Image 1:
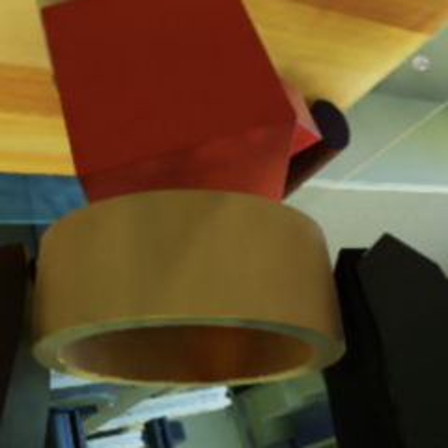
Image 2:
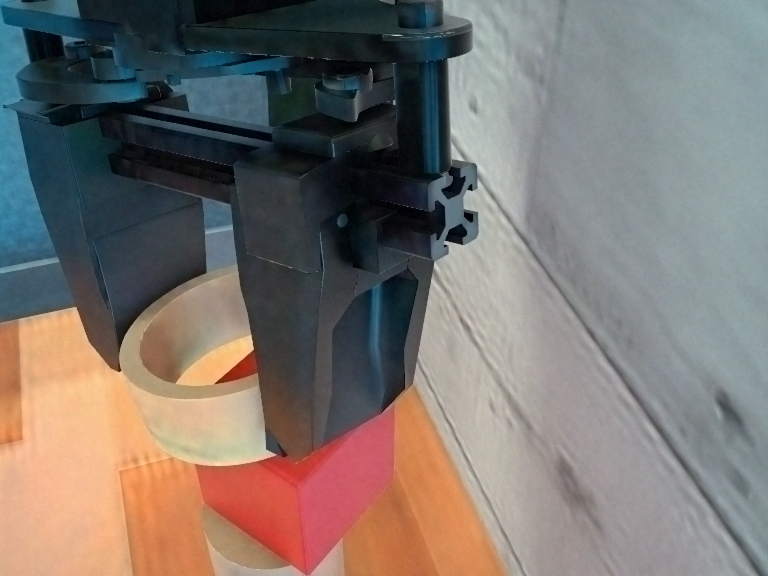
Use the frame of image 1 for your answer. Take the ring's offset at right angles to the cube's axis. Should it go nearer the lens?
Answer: Yes
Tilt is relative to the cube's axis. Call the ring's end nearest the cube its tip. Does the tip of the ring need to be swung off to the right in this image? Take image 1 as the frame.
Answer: No.
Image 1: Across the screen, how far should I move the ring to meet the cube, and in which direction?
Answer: 4.1 mm to the right
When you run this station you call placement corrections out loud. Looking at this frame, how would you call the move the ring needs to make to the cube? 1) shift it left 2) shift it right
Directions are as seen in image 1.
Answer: 2
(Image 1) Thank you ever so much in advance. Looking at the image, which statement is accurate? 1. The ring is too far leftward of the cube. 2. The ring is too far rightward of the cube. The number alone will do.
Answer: 1
